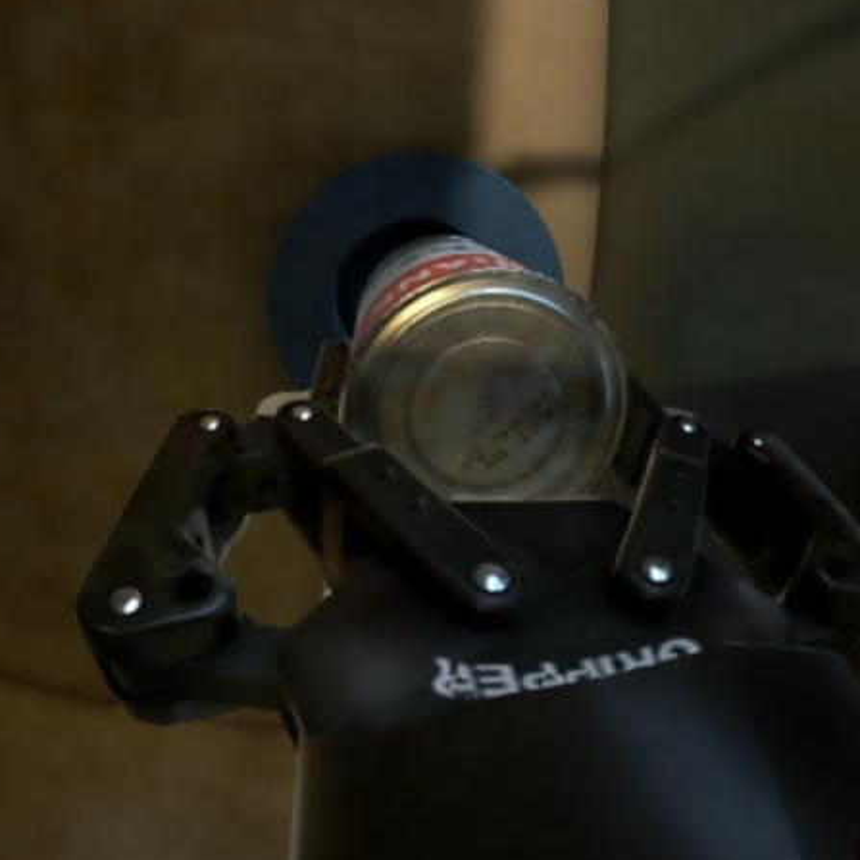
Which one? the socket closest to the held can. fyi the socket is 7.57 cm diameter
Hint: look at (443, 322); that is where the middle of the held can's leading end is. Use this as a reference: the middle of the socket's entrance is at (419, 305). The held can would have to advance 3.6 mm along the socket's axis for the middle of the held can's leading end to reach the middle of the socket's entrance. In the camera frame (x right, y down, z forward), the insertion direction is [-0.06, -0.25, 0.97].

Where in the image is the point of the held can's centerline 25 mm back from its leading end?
(450, 335)

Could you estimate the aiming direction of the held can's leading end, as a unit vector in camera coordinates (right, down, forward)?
[-0.03, -0.26, 0.97]

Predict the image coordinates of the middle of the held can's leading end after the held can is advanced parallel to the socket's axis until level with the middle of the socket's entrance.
(442, 320)

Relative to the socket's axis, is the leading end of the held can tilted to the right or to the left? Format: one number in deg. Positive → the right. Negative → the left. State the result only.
+2

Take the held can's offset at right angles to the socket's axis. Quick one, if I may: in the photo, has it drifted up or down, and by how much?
Down, 6.9 mm

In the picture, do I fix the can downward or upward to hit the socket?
Fix it upward in the picture.
